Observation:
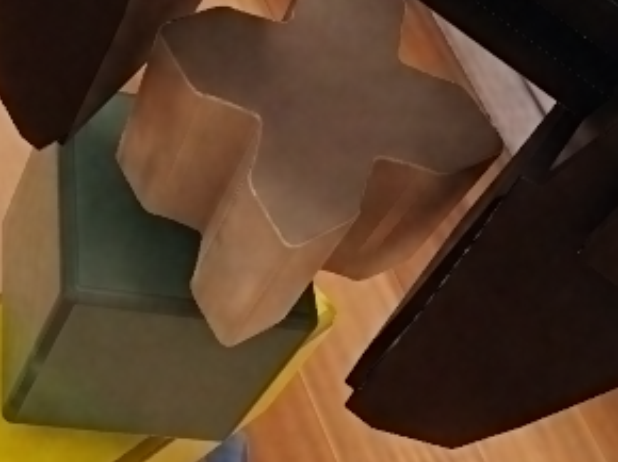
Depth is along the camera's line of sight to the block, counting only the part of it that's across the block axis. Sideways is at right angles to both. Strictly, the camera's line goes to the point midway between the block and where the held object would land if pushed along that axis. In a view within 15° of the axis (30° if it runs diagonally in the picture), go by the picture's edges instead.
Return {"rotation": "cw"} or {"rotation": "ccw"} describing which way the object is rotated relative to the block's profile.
{"rotation": "ccw"}
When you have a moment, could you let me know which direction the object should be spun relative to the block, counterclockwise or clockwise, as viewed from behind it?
Clockwise
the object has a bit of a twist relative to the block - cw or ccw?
ccw
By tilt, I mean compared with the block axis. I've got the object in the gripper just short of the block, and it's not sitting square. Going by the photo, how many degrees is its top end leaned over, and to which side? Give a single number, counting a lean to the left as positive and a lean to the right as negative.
2°
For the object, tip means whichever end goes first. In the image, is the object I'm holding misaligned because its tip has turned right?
Yes
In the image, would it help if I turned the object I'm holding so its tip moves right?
No
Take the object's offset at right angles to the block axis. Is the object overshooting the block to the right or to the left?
right
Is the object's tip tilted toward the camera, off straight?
No.
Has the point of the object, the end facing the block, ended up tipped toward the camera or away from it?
Away from it
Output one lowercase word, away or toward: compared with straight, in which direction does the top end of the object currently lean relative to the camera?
toward
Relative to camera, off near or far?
Near
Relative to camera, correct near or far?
Far
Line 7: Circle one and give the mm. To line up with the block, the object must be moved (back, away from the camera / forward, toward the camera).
Back, away from the camera, 1 mm
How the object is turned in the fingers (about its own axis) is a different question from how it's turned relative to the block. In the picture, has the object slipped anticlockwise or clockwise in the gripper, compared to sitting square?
clockwise
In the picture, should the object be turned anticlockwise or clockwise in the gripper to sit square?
anticlockwise
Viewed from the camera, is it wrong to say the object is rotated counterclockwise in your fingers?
Yes
